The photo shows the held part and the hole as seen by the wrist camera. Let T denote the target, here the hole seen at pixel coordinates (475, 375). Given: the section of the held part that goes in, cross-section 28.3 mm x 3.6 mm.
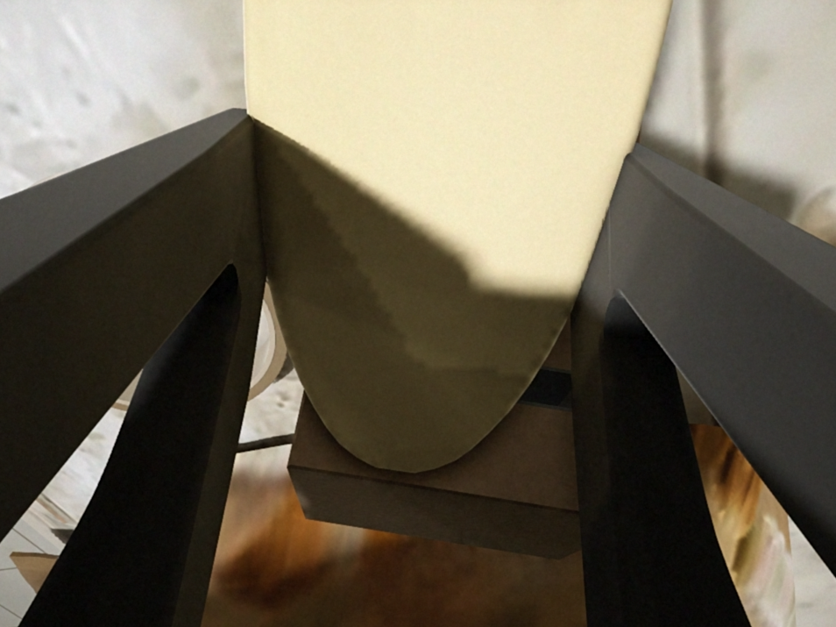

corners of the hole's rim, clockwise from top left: (376, 342), (578, 375), (576, 409), (370, 376)
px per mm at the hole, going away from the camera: 6.3
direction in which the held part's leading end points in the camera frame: [-0.08, 0.71, 0.70]
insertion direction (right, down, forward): [-0.07, 0.41, 0.91]
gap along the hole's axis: 2.7 mm
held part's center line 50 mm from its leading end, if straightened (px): (434, 282)
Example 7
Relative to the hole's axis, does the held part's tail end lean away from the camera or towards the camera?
away
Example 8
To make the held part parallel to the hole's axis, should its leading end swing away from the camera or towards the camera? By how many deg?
away, 20°
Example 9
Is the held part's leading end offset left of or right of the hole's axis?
left
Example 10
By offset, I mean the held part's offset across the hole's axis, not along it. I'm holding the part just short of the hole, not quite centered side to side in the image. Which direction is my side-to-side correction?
Rightward.
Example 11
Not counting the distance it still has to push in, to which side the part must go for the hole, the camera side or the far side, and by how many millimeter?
To the far side, 16.7 mm.
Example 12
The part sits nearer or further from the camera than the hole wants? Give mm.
Nearer, 16.7 mm.
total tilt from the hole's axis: 21°
